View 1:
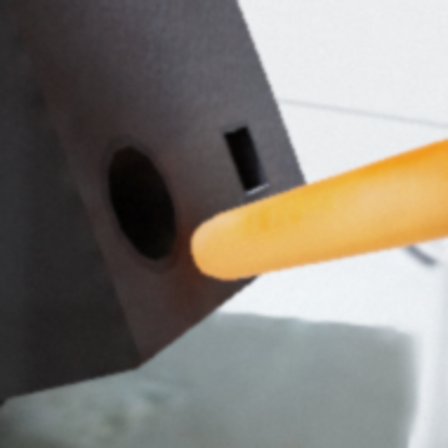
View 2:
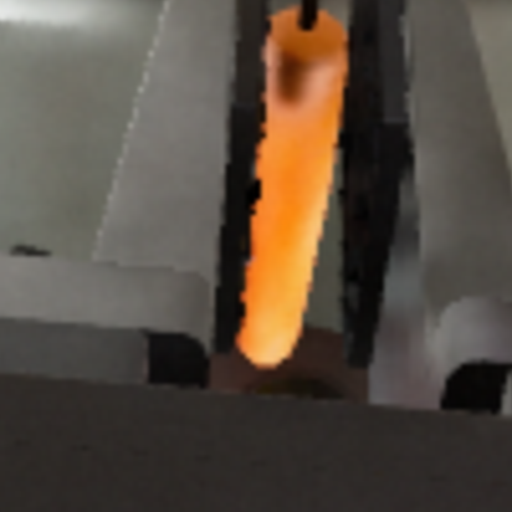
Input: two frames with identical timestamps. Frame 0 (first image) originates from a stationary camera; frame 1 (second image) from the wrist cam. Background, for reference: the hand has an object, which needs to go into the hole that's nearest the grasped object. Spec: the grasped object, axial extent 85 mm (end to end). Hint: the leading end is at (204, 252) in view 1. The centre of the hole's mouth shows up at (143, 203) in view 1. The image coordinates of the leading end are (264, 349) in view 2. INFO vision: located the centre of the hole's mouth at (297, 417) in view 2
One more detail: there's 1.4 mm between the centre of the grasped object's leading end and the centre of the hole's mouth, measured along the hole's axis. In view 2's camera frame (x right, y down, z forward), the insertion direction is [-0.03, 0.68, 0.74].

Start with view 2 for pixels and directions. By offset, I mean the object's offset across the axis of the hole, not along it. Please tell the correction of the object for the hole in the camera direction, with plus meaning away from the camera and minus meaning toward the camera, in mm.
-8.6 mm
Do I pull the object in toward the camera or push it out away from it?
Pull it in toward the camera, 8.6 mm.
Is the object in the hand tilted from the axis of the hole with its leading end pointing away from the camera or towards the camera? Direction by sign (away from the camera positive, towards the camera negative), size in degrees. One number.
-1
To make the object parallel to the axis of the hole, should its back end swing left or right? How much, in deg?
Left, 4 degrees
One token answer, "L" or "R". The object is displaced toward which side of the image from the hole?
L
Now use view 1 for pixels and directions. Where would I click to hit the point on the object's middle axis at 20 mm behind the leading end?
(378, 206)
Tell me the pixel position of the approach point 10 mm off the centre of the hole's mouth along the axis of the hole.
(229, 172)
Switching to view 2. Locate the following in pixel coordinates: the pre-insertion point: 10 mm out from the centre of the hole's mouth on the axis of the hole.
(299, 358)
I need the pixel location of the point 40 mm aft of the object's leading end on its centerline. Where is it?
(300, 76)
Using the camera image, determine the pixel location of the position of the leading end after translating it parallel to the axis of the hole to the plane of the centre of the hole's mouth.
(264, 357)
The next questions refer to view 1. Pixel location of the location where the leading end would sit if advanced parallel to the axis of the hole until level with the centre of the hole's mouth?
(193, 255)
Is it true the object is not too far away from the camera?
No
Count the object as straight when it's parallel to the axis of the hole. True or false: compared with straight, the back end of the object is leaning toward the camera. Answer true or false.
true
